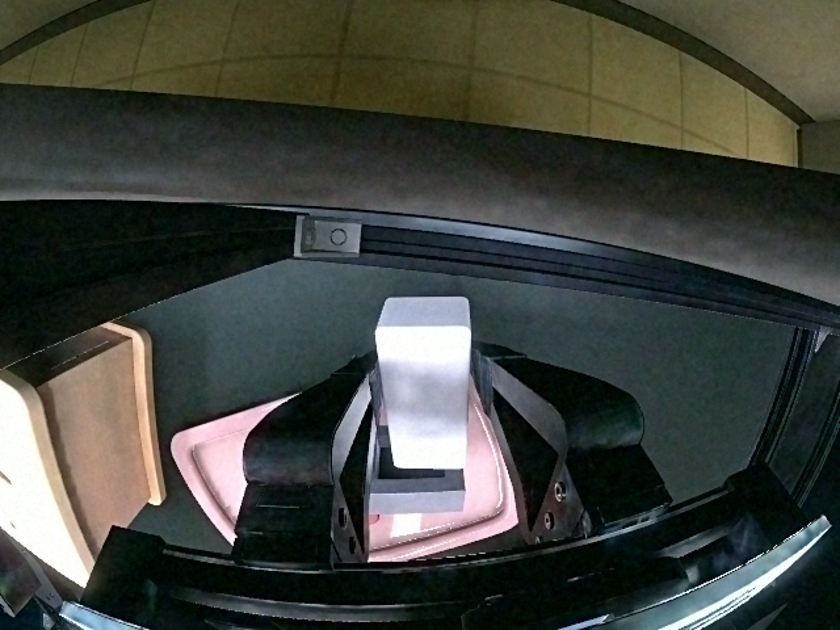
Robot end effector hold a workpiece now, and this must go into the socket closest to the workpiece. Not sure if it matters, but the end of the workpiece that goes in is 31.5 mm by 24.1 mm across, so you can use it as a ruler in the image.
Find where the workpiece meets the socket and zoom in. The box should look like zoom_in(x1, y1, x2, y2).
zoom_in(310, 290, 570, 550)
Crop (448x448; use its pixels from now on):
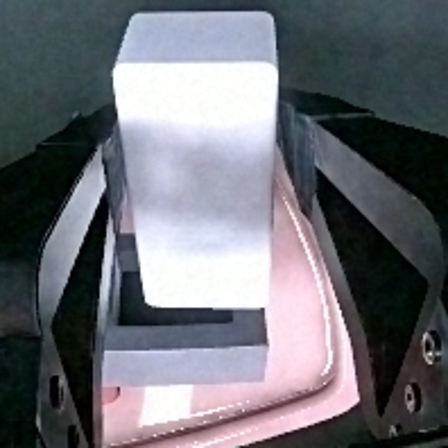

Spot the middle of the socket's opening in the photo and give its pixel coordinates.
[173, 286]

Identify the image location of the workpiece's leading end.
[209, 274]

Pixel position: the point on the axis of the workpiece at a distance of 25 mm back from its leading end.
[206, 208]

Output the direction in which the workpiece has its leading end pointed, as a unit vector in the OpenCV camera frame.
[0.05, 0.87, 0.49]

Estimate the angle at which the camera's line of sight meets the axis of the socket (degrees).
32

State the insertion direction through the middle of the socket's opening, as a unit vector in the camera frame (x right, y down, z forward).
[0.04, 0.80, 0.60]

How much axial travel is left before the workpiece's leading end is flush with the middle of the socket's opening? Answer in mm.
4.5 mm

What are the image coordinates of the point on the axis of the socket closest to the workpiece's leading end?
[172, 277]

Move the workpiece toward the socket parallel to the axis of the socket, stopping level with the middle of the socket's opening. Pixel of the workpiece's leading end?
[209, 283]

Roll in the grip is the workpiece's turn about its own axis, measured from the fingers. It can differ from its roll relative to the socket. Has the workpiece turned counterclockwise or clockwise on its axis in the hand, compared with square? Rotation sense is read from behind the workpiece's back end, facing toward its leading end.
Clockwise

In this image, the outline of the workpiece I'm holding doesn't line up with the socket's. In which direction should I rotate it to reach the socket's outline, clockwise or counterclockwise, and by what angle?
Counterclockwise, 5°.

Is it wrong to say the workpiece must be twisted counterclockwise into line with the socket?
No

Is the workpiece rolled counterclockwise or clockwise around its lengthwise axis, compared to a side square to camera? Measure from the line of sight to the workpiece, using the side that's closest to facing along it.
Clockwise

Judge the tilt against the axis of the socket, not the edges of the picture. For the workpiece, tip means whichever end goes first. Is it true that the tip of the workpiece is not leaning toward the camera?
No

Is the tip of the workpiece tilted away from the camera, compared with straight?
No

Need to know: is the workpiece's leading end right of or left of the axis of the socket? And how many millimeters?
9.8 mm right

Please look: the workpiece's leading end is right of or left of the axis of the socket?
Right

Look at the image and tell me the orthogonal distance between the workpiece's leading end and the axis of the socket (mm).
9.8
